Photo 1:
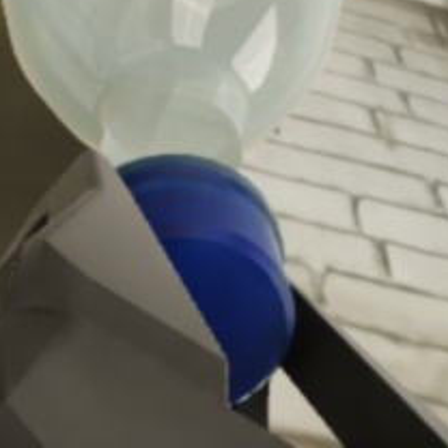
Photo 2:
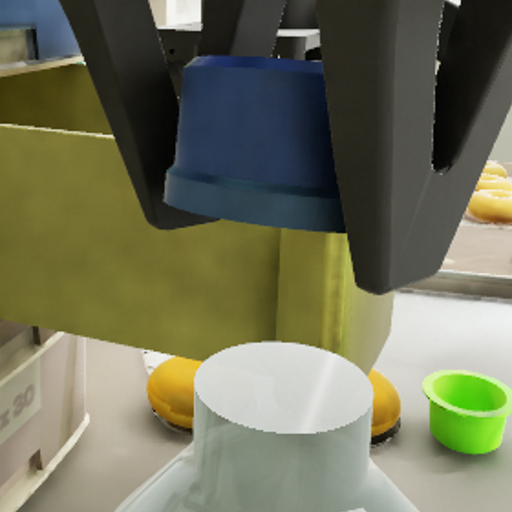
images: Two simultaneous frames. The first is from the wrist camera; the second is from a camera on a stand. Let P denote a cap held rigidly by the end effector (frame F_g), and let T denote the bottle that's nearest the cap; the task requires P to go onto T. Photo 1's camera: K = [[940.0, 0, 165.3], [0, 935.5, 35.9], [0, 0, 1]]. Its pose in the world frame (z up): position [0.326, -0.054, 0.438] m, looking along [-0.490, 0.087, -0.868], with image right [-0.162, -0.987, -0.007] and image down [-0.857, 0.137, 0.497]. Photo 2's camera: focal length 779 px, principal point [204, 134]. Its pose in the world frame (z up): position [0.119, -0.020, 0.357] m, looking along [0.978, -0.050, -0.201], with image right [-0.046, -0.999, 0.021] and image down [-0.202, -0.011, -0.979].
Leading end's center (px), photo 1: [170, 252]
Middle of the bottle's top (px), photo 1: [171, 152]
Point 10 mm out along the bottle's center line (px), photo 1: [171, 186]
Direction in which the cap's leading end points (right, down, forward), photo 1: [-0.05, -0.33, 0.94]
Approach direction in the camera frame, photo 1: [0.01, -0.50, 0.87]
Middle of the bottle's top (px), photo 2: [282, 382]
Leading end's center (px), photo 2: [290, 211]
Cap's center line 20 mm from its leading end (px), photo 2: [304, 68]
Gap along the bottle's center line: 26 mm
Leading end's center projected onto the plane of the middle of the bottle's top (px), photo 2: [282, 383]
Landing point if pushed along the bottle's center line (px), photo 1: [171, 153]

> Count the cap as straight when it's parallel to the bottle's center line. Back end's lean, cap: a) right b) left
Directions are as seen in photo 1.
a

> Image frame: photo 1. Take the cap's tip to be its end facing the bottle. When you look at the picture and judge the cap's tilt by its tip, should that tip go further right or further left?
The tip should go further right.

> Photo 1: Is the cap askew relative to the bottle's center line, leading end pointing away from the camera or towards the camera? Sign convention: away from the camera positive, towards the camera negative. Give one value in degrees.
10

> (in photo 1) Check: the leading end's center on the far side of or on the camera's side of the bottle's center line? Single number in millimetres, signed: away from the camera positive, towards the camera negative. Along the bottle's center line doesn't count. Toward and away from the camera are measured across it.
0
